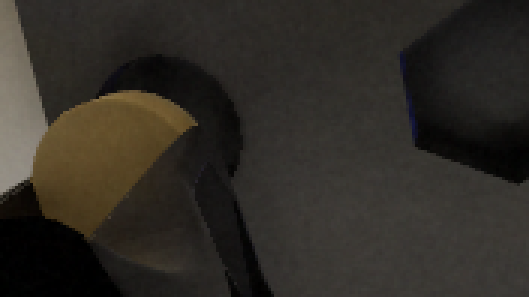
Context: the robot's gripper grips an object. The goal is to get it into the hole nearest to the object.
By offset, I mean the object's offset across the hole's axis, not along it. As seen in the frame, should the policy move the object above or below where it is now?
Above
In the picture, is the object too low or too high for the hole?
It's too low in the picture.
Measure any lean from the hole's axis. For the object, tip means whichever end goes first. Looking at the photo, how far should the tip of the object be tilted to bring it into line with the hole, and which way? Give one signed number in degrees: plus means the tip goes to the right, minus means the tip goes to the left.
7°
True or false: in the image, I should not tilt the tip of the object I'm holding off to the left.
True
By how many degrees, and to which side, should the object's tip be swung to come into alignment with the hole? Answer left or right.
7 degrees, right
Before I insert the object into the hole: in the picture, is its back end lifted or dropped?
Lifted
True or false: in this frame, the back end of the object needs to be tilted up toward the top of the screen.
False
